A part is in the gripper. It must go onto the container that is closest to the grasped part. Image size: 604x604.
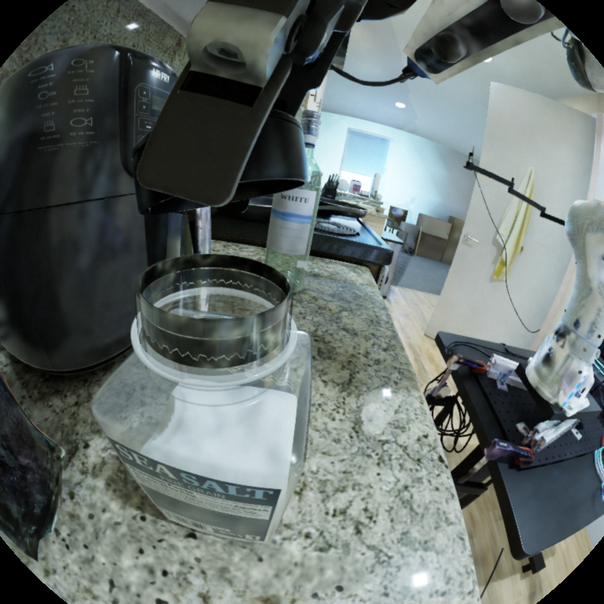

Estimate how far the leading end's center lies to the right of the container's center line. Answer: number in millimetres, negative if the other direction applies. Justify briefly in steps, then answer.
Leading end at [224, 196], container at [214, 278]
Gap along the axis ≈ 23.0 mm
Pushed straight on, it lands at [219, 263]
Its miss has a component of 3.9 px right
Scale that way ≈ 3.05 px/mm
Offset = 3.9 / 3.05 = 1.3 mm
Final answer: 1.3
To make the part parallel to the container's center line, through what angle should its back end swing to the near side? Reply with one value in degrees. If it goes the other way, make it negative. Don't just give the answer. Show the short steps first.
If it were straight, the part would be seen about 84° from end-on
It's seen about 96° from end-on
Its back end leans 96 - 84 = 12° to the far side, so its leading end points to the near side
Final answer: 12
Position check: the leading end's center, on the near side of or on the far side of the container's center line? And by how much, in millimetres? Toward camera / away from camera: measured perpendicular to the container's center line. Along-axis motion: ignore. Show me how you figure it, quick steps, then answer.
Leading end at [224, 196], container at [214, 278]
Gap along the axis ≈ 23.0 mm
Pushed straight on, it lands at [219, 263]
Its miss has a component of 14.6 px to the far side
Scale that way ≈ 1.16 px/mm
Offset = 14.6 / 1.16 = 12.6 mm
Final answer: 12.6 mm to the far side
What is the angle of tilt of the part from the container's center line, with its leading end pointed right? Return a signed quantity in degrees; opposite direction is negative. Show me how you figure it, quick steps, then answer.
Leading end at [224, 196]
10 mm back along its center line: [220, 167]
If it were straight, that would be at [227, 166]
The difference has a component of 7.7 px left
At about 3.13 px/mm, that's 7.7 / 3.13 = 2.5 mm
Its back end leans asin(2.5 / 10) = 14° that way, so its leading end points right
Final answer: 14
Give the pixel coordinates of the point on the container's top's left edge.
[136, 276]
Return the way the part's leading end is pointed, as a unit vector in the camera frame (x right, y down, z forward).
[0.13, 0.94, 0.33]
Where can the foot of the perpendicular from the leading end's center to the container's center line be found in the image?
[219, 201]
